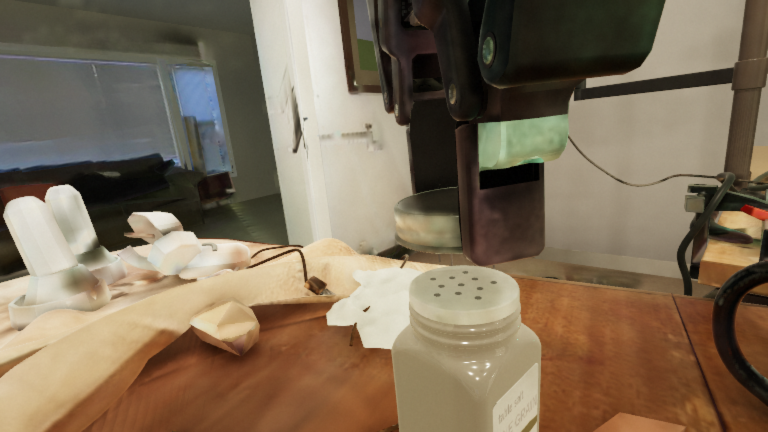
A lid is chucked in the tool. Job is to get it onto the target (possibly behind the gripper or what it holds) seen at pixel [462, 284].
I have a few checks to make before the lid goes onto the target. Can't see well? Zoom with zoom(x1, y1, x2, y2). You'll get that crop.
zoom(370, 150, 570, 350)
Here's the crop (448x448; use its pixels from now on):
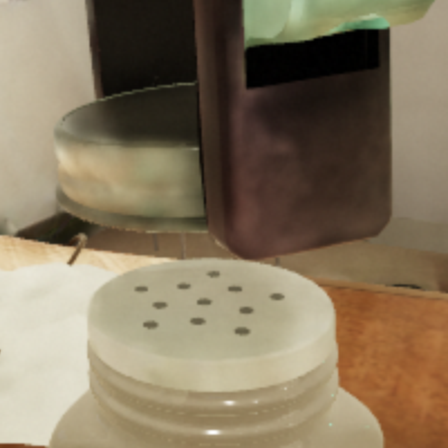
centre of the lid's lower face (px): [201, 180]
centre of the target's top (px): [206, 300]
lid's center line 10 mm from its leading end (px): [195, 116]
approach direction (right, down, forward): [0.09, 0.97, 0.23]
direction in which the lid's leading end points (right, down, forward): [0.13, 0.96, 0.25]
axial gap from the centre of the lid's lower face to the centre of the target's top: 21 mm
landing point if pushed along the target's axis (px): [206, 308]
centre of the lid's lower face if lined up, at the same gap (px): [201, 174]
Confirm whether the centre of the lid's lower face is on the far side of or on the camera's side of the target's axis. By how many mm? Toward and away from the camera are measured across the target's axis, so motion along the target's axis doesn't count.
3 mm to the camera's side
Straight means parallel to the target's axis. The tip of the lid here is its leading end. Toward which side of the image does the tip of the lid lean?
Right
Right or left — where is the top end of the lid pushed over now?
It is pushed over to the left.
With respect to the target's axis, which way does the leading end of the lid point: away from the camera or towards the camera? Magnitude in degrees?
1° away
